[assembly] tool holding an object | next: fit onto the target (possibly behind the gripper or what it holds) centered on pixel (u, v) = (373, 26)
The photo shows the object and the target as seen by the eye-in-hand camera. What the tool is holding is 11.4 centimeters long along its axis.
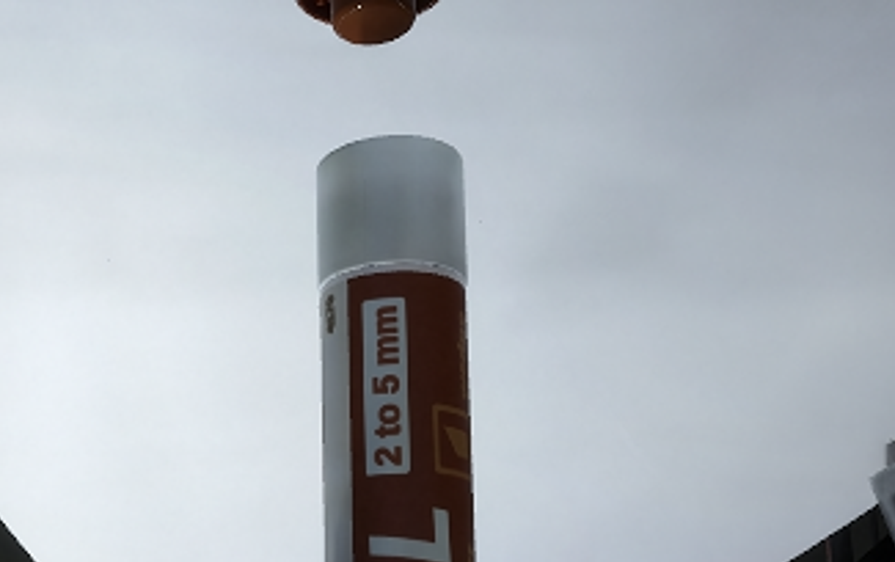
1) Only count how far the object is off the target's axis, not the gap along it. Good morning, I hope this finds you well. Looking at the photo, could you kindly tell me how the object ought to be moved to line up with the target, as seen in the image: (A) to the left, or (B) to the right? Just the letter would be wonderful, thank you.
A
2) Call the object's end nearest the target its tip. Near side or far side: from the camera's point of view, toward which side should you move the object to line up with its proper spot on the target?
Near side
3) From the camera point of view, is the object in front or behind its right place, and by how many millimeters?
Behind, 7.9 mm
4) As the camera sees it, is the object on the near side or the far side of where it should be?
the far side
